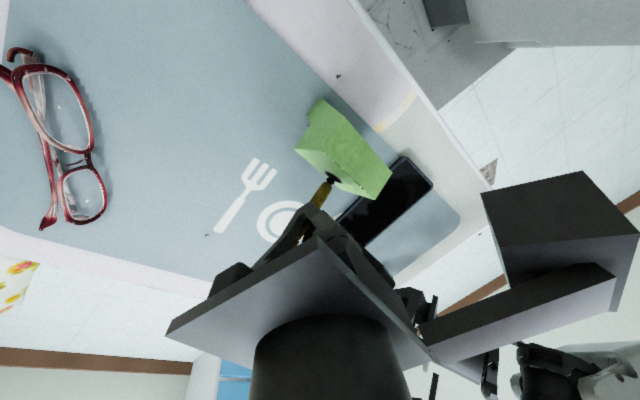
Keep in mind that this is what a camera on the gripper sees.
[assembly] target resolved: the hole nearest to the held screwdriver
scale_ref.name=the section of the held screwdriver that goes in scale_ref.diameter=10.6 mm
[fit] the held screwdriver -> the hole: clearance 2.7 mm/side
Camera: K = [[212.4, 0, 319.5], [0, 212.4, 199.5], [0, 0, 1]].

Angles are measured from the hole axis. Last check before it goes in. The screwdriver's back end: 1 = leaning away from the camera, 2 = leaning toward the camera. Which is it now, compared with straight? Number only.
2

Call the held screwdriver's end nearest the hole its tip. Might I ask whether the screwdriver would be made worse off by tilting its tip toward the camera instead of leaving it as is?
No

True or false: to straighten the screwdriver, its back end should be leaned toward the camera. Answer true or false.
false
